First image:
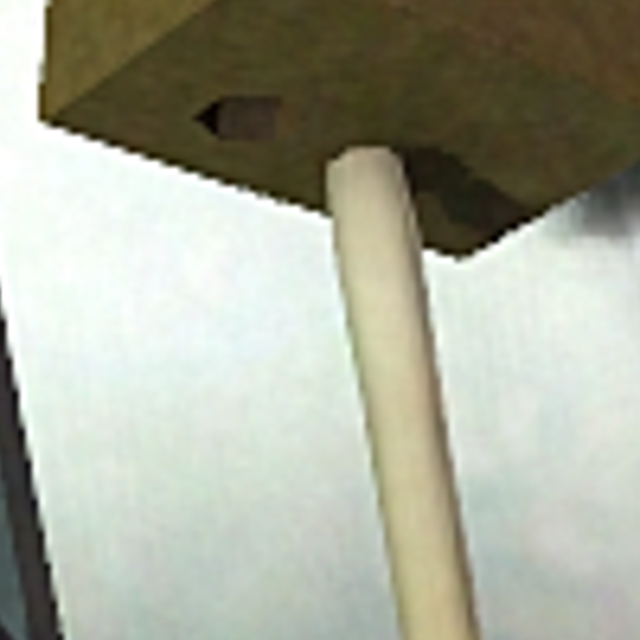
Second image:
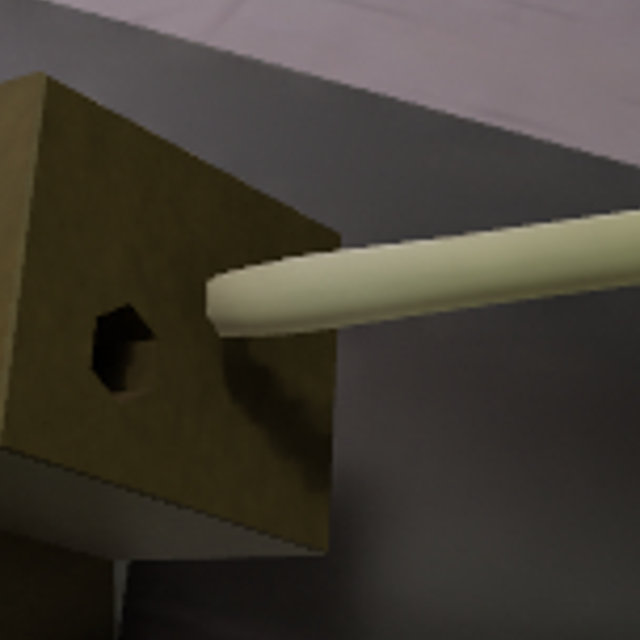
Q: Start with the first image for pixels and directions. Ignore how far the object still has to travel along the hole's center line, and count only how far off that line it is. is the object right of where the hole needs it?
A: yes
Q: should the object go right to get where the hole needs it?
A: no
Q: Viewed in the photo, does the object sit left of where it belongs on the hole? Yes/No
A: No
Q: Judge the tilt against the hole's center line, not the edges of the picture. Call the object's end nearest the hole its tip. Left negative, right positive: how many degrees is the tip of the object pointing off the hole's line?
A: -9.1°
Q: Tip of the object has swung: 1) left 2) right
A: 1
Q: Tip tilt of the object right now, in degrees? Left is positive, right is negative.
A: +9.1°
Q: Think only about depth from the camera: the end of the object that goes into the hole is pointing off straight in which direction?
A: Toward the camera
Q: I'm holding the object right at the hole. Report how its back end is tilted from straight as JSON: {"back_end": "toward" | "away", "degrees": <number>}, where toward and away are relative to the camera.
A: {"back_end": "away", "degrees": 2.8}
